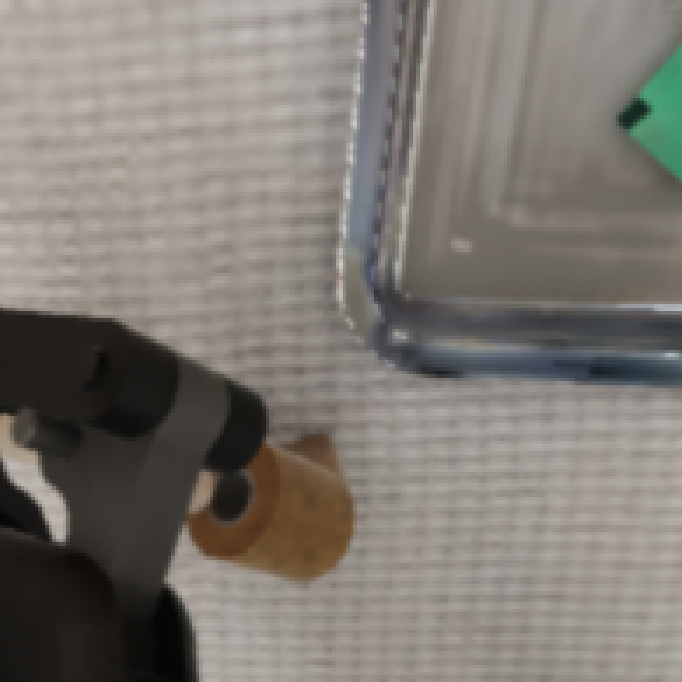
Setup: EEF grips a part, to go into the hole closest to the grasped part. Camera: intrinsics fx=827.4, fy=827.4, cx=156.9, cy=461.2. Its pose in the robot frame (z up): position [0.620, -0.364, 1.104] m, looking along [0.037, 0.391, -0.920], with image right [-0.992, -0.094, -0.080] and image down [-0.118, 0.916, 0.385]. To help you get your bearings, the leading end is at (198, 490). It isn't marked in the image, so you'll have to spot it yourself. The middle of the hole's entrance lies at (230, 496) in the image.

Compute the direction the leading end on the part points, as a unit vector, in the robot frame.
[-0.69, 0.43, -0.58]
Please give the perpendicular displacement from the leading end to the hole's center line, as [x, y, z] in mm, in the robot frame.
[0.7, -1.3, -2.0]
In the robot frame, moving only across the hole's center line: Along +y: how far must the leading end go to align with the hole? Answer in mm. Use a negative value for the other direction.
-1.3
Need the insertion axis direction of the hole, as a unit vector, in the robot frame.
[-0.72, 0.43, -0.55]
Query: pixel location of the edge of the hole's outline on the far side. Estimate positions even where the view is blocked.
(212, 489)
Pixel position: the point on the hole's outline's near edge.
(248, 502)
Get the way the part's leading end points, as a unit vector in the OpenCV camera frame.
[0.69, 0.25, 0.68]
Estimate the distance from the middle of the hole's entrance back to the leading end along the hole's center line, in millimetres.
15.9
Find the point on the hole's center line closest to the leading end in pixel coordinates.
(196, 483)
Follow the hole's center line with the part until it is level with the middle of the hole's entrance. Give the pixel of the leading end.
(232, 502)
